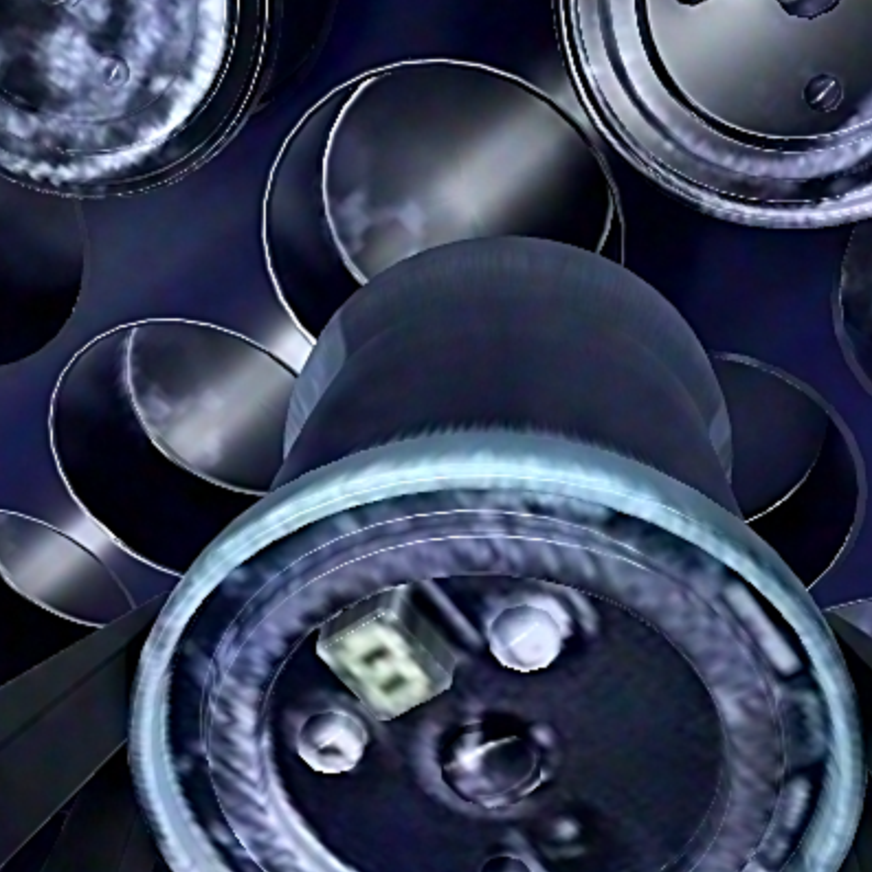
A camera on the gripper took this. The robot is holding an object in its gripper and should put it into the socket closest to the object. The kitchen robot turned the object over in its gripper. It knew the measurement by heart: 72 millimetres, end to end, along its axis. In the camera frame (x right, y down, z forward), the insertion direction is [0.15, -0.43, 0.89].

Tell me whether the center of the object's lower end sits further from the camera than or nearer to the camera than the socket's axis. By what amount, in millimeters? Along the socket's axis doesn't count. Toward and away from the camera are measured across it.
9.3 mm further
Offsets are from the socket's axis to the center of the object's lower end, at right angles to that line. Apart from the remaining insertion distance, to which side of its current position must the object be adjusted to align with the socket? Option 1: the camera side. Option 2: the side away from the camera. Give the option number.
1
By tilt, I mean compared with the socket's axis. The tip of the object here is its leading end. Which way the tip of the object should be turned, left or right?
It should be turned to the right.
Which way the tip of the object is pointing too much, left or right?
It points too much to the left.
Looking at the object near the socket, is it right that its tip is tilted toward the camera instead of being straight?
No
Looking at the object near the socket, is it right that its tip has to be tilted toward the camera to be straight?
Yes
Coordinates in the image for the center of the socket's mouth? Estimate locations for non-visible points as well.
[439, 247]
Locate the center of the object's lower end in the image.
[507, 435]
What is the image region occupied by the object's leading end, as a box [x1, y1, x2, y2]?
[299, 233, 718, 606]
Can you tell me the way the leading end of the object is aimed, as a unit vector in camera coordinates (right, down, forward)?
[0.05, -0.36, 0.93]
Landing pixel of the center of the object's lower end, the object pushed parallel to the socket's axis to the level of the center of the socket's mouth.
[531, 322]
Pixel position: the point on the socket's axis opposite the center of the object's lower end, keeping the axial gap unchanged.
[391, 344]
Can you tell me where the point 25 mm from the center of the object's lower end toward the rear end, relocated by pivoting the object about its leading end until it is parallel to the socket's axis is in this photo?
[486, 528]
